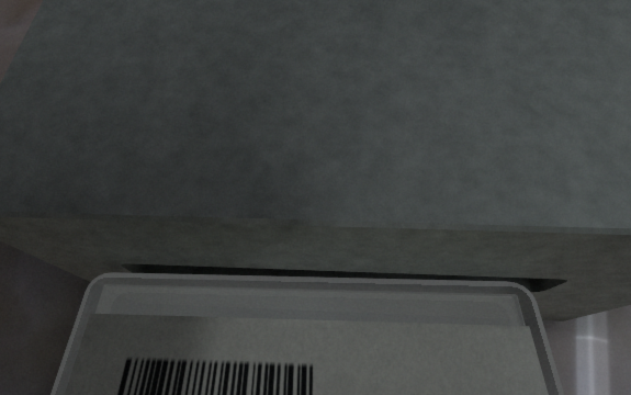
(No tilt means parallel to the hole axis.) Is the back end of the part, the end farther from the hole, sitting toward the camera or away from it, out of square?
Toward the camera

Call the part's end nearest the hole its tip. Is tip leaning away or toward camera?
away

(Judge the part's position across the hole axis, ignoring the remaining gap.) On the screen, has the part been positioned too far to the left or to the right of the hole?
It has been positioned too far to the left.

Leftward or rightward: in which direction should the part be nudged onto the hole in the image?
Rightward

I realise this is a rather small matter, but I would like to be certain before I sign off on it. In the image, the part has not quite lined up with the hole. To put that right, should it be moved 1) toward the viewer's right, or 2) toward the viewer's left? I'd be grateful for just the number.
1
